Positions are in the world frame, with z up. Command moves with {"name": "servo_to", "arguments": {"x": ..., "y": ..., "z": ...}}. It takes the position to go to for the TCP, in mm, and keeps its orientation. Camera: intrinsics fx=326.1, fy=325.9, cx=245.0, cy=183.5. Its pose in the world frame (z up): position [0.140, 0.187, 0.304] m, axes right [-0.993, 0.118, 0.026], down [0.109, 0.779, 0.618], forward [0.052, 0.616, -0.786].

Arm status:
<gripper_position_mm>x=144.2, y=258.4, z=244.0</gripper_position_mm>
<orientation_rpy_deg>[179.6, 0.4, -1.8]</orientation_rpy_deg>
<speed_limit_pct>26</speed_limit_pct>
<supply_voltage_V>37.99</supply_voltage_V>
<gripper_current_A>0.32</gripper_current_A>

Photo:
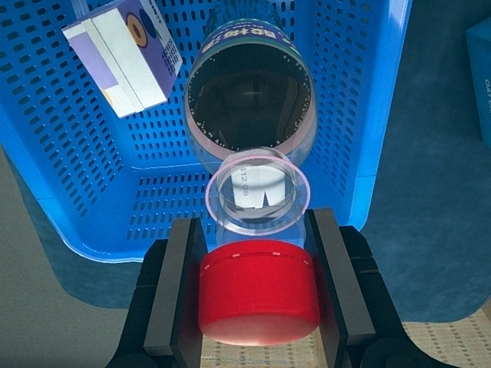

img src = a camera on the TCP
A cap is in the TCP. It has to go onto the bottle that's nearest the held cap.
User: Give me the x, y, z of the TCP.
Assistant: x=144.2, y=258.4, z=244.0
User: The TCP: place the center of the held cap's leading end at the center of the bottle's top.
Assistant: {"name": "servo_to", "arguments": {"x": 142.0, "y": 252.8, "z": 239.2}}
